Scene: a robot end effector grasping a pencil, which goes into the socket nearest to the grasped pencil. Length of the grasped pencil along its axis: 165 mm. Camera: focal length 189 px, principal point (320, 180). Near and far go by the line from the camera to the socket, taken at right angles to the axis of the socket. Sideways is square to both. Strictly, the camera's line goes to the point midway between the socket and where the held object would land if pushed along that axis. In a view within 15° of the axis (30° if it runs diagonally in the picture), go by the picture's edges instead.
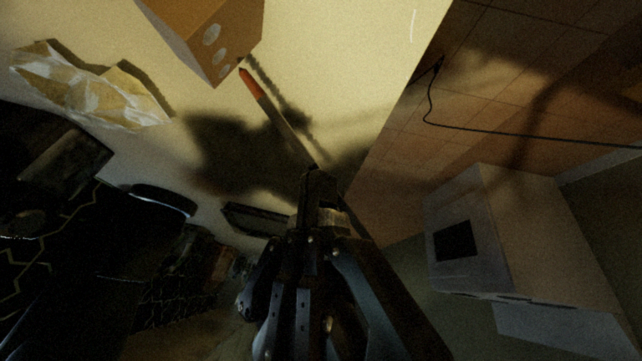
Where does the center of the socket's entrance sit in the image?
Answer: (219, 56)
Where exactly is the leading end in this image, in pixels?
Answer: (238, 66)
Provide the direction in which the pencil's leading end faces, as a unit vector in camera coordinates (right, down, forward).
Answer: [-0.56, -0.73, -0.39]
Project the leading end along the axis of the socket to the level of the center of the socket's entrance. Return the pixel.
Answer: (225, 54)
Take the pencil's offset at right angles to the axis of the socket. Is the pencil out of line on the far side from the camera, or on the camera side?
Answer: On the far side from the camera, 4.3 mm.
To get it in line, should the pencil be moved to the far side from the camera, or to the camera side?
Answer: To the camera side, 4.3 mm.
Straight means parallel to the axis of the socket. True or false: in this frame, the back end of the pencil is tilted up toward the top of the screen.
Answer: False
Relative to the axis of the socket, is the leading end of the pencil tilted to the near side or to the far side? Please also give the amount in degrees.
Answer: Near side, 1.6 degrees
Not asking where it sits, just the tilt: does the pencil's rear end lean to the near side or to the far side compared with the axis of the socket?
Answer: Far side
